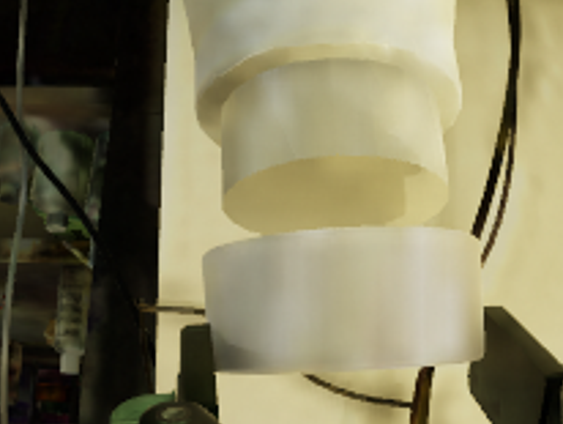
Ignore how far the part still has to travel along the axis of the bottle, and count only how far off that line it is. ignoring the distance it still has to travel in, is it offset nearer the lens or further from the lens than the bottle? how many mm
nearer the lens, 11 mm

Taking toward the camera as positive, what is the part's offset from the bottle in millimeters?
11 mm

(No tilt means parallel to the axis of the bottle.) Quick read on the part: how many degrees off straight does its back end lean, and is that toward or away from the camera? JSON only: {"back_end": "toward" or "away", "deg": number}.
{"back_end": "away", "deg": 12}

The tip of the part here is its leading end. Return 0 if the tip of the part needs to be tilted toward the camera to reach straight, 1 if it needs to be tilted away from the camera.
1
